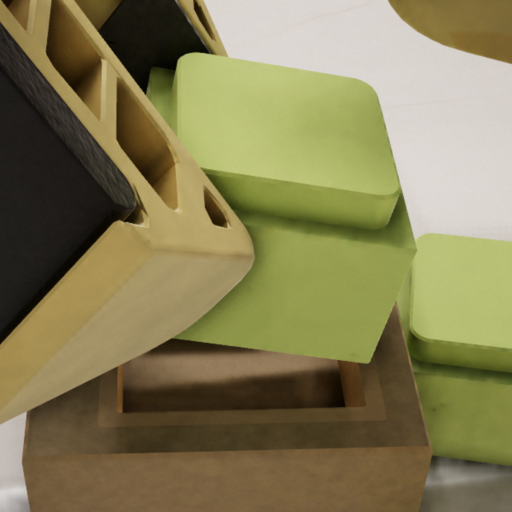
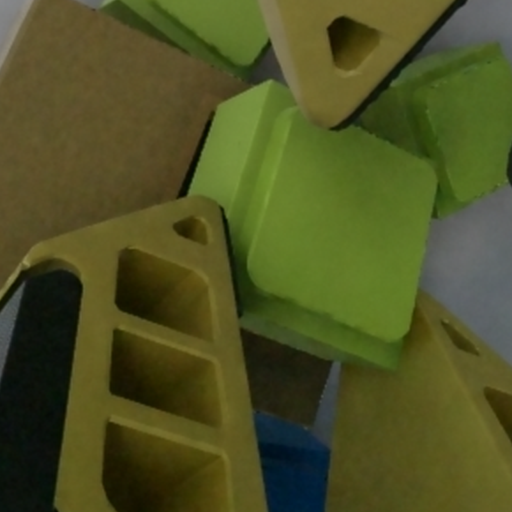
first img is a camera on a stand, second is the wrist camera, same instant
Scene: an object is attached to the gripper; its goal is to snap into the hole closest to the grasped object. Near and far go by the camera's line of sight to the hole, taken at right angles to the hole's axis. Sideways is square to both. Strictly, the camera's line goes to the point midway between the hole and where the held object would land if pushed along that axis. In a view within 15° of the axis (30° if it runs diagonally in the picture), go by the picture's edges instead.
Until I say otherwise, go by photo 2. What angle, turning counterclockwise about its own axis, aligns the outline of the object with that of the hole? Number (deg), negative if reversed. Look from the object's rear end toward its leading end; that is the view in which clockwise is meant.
1

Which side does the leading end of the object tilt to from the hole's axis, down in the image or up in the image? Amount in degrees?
down, 11 degrees

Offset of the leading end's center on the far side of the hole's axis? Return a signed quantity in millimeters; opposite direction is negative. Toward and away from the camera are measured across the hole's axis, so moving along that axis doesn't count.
-1.7

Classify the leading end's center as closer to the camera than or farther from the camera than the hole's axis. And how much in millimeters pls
closer, 1.7 mm

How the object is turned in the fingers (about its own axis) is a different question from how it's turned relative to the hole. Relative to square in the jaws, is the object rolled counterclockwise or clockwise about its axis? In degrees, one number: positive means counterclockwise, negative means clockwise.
-1
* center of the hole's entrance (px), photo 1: [234, 322]
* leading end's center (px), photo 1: [241, 267]
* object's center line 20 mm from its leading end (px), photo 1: [277, 145]
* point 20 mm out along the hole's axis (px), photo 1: [238, 210]
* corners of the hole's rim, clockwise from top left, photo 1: [120, 249], [335, 245], [366, 406], [116, 412]
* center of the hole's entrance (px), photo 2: [256, 230]
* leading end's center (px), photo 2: [271, 228]
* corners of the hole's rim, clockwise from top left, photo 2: [211, 109], [359, 177], [301, 350], [139, 291]
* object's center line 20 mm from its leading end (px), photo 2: [336, 220]
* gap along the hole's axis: 8.8 mm
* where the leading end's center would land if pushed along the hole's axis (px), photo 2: [250, 222]
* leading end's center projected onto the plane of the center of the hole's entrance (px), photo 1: [240, 313]
